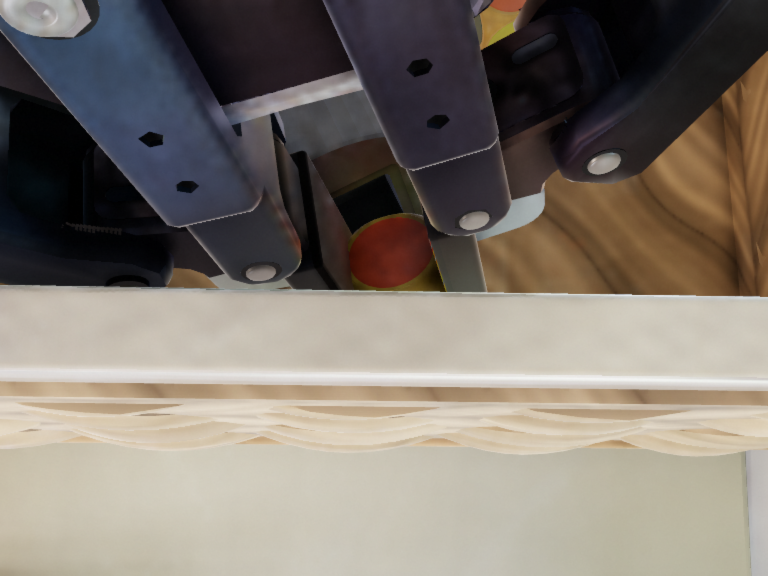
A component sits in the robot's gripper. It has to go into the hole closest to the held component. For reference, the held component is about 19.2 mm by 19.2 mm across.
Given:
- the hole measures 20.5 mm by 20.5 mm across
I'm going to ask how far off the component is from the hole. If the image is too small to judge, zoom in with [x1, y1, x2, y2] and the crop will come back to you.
[280, 90, 550, 360]
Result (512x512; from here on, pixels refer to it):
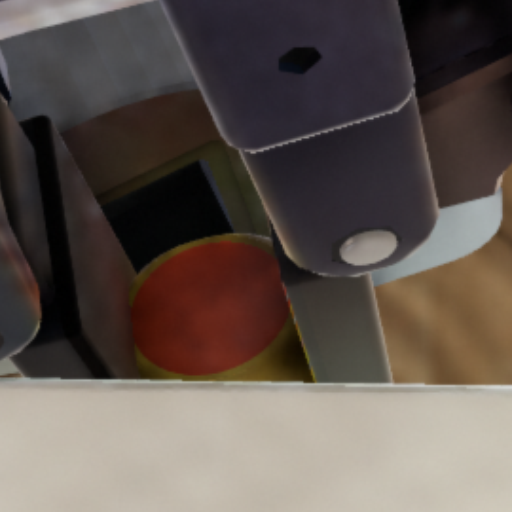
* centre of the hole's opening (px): [140, 246]
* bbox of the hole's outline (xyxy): [26, 156, 242, 325]
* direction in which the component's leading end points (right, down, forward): [-0.12, -0.79, 0.60]
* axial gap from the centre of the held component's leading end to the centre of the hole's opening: 8.5 mm
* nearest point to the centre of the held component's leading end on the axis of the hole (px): [168, 307]
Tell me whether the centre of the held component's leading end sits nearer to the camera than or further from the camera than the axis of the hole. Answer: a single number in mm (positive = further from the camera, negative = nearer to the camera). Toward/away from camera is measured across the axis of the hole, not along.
1.8
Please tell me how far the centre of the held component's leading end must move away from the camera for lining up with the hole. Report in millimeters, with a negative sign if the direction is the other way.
-1.8
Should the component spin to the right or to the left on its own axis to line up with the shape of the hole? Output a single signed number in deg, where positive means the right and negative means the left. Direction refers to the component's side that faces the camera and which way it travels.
-1
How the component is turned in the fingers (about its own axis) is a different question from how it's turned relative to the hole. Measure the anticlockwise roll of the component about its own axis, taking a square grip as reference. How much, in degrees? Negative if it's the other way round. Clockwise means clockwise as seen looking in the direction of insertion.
1
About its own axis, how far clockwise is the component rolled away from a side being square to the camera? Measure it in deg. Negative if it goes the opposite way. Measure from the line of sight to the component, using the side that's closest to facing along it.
-8
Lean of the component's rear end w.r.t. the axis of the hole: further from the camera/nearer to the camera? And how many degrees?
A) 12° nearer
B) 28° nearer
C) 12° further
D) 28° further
A
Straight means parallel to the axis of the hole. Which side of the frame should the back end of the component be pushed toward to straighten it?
Right
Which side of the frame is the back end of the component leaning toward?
Left
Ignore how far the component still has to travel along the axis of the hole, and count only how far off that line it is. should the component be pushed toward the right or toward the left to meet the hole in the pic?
toward the left
